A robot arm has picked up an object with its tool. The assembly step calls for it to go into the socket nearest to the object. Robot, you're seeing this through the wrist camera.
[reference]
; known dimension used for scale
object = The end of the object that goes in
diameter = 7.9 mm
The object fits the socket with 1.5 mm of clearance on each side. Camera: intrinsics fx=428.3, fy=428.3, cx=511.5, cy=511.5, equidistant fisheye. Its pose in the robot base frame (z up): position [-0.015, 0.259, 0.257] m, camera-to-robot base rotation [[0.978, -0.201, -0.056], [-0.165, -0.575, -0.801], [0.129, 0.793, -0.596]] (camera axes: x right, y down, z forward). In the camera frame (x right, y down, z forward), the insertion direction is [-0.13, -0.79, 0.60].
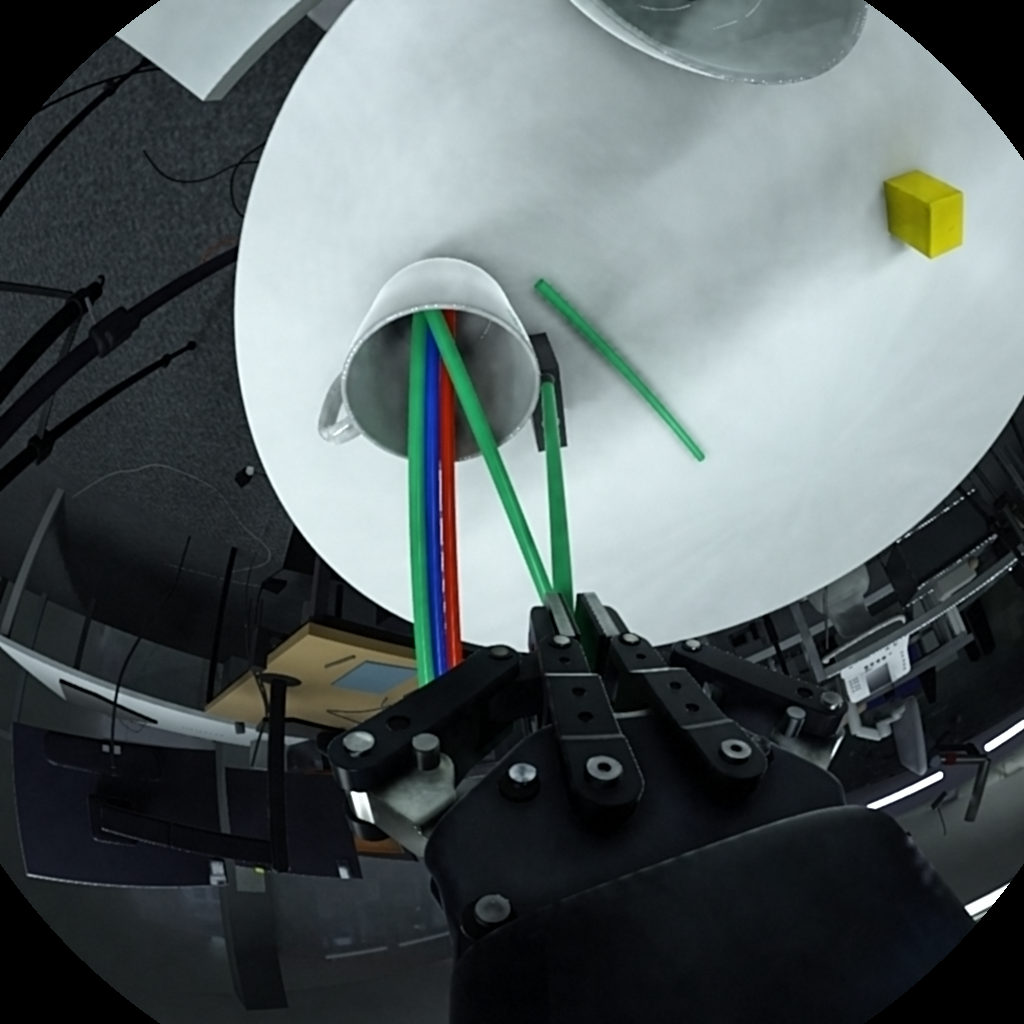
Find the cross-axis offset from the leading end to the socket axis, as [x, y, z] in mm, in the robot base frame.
[-0.3, 0.1, 0.0]
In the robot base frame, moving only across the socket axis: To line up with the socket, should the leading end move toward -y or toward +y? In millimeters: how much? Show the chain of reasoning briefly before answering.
Move to the right ≈ -0.3 mm, along [0.99, 0.13, 0.00]
Move further from the camera ≈ -0.1 mm, along [0.13, -0.99, 0.00]
y: -0.3 × 0.13 + -0.1 × -0.99 = 0.1 mm
=> 0.1 mm +y
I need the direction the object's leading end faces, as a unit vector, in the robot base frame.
[0.14, 0.01, -0.99]
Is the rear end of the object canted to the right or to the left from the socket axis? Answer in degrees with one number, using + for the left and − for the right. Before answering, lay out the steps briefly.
Leading end at (547, 387)
50 mm back along its center line: (552, 445)
If it were straight, that would be at (565, 443)
The difference has a component of 13.0 px to the left
At about 1.89 px/mm, that's 13.0 / 1.89 = 6.9 mm
Its rear end leans asin(6.9 / 50) = 8° that way, so its leading end points to the right
=> 8
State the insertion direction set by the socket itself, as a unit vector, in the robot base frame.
[0.00, 0.00, -1.00]
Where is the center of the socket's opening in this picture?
(544, 381)
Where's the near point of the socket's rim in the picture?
(542, 374)
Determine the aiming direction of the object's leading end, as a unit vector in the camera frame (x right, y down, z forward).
[0.01, -0.82, 0.58]
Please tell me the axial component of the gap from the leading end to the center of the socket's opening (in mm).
6.0
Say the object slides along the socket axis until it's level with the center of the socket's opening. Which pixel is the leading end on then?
(545, 381)
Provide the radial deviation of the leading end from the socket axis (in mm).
0.3
